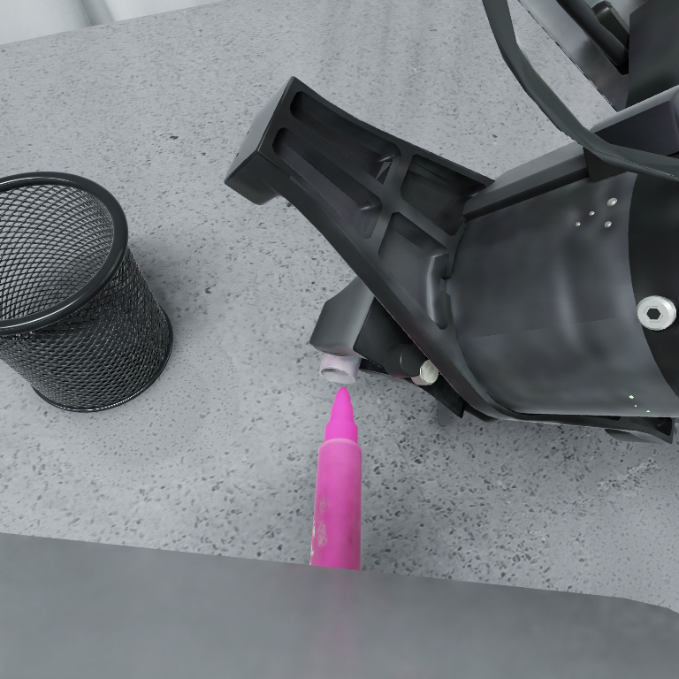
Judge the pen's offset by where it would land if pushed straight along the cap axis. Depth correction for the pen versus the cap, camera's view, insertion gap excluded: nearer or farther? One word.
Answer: farther

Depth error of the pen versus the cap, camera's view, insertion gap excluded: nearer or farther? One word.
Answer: nearer

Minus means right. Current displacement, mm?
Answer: -4 mm

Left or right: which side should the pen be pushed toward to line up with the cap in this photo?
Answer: left

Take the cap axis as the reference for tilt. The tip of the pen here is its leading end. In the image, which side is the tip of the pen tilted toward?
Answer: Left

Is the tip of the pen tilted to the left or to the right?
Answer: The tip is tilted to the left.

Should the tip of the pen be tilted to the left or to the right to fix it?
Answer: The tip should be tilted to the right.

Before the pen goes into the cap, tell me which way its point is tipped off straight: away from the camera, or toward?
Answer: Away
